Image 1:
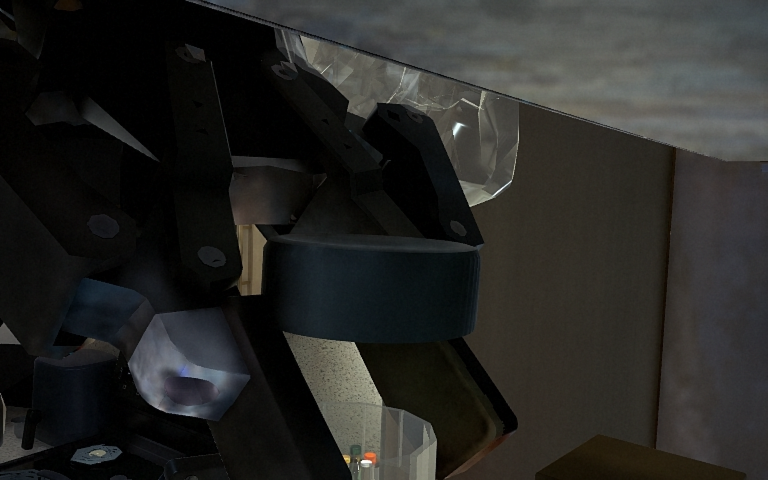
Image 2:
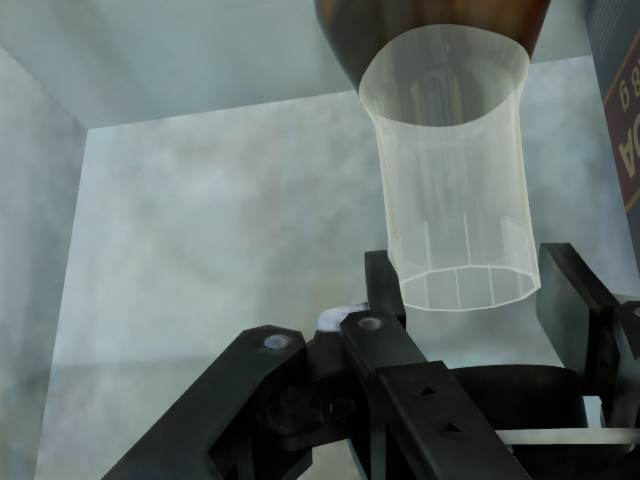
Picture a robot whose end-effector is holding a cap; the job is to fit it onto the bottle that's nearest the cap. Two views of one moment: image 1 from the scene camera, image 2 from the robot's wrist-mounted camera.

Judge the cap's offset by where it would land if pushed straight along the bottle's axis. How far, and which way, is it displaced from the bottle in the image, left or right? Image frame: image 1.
3.7 mm right
